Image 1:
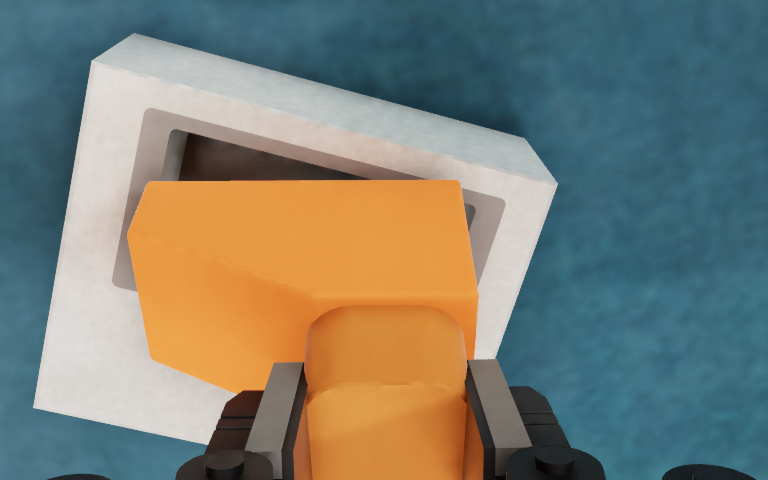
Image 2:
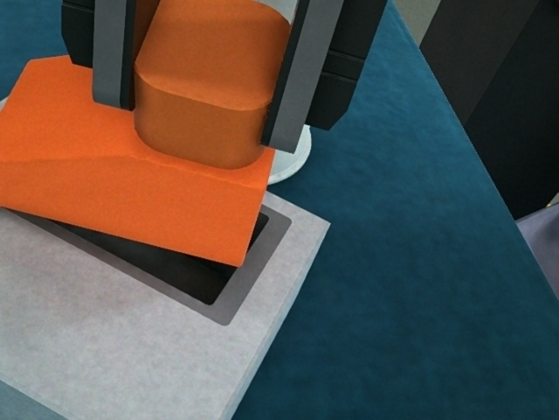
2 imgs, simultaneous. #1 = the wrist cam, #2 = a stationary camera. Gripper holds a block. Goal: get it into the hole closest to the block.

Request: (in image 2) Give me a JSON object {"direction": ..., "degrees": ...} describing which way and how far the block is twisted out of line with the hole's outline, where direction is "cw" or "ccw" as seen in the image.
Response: {"direction": "ccw", "degrees": 15.9}
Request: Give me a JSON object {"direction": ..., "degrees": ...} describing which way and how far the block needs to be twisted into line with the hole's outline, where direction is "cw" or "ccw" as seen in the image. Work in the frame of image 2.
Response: {"direction": "cw", "degrees": 15.9}
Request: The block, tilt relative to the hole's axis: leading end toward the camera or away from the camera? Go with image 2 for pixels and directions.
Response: away
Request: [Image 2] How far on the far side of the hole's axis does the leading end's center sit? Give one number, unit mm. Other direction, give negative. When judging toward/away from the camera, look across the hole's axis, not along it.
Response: 1
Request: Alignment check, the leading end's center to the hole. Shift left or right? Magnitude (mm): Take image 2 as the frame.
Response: left, 1 mm
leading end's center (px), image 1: [307, 245]
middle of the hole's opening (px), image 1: [307, 243]
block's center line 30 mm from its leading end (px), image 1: [298, 337]
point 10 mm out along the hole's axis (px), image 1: [305, 260]
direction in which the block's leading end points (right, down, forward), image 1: [-0.01, -0.56, 0.83]
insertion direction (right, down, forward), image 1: [-0.04, -0.35, 0.93]
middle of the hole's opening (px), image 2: [133, 201]
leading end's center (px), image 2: [137, 183]
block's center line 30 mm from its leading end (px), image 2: [134, 112]
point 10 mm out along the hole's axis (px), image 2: [135, 174]
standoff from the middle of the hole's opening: 5 mm
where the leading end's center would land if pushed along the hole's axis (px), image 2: [135, 197]
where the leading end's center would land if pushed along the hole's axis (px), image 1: [308, 236]
